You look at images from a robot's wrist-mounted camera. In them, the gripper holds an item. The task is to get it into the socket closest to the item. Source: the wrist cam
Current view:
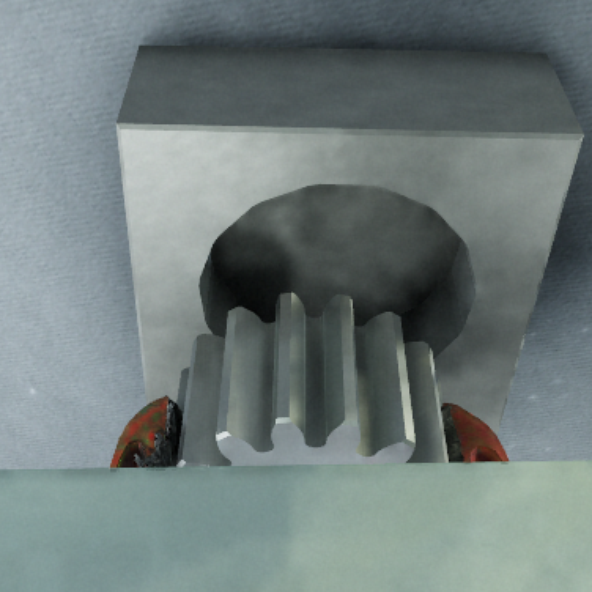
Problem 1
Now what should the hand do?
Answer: Shift the item 5 mm right and 12 mm toward the camera. Then slide it straight in.
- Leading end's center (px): (308, 385)
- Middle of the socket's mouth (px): (336, 297)
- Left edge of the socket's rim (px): (199, 301)
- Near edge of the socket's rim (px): (334, 182)
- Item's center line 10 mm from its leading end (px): (309, 431)
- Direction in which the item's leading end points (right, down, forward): [0.05, -0.66, 0.75]
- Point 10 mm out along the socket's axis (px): (338, 340)
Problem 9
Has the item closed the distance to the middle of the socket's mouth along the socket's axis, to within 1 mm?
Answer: No
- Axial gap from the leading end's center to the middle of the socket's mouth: 8 mm
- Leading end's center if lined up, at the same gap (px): (337, 332)
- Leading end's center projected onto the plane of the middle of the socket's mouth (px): (308, 349)
